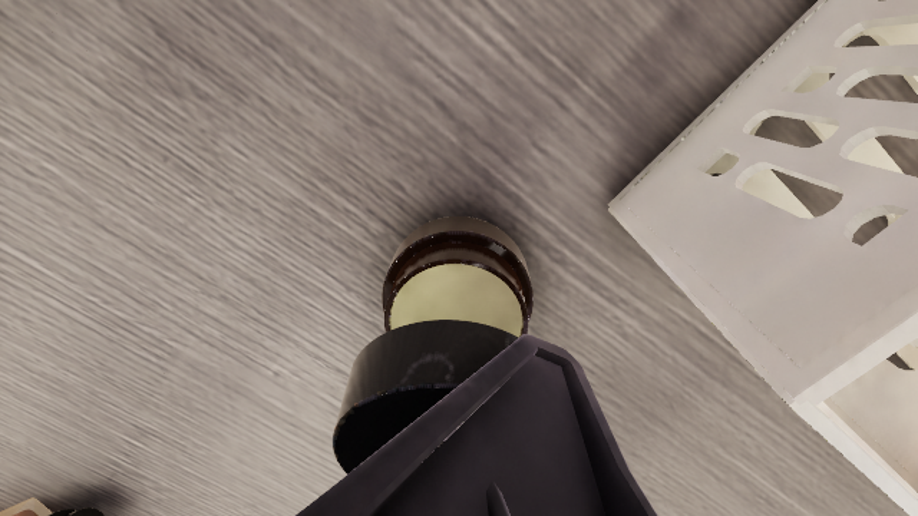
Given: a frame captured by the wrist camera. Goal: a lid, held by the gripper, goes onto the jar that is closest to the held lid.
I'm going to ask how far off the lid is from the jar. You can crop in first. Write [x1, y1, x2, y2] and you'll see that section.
[250, 86, 680, 516]
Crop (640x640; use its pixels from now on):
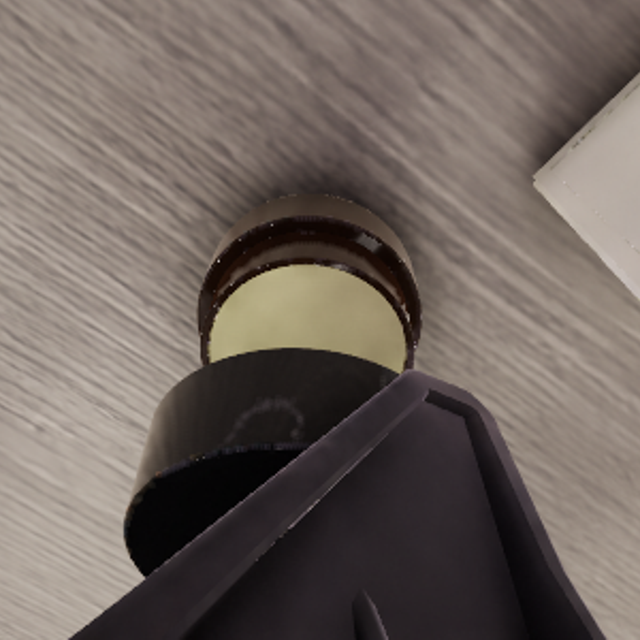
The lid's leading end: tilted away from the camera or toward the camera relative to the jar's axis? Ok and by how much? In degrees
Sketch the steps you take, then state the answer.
Leading end at (301, 454)
10 mm back along its center line: (297, 515)
If it were straight, that would be at (298, 502)
The difference has a component of 15.1 px away from the camera
At about 5.76 px/mm, that's 15.1 / 5.76 = 2.6 mm
Its back end leans asin(2.6 / 10) = 15° that way, so its leading end points toward the camera
Answer: toward, 15°
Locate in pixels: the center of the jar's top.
(307, 356)
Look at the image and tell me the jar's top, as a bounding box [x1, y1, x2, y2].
[200, 257, 414, 444]
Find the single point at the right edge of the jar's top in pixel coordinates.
(415, 363)
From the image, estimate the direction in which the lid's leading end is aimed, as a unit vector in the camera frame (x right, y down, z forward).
[0.04, -0.61, 0.79]
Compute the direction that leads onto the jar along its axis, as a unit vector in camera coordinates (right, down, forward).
[0.03, -0.38, 0.92]
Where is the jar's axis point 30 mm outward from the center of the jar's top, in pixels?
(300, 462)
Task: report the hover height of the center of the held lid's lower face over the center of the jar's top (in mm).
28.1 mm
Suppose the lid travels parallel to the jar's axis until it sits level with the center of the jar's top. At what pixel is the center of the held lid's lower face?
(307, 357)
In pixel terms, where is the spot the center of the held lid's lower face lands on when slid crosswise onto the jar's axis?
(301, 454)
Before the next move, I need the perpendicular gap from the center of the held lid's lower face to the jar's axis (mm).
0.1 mm
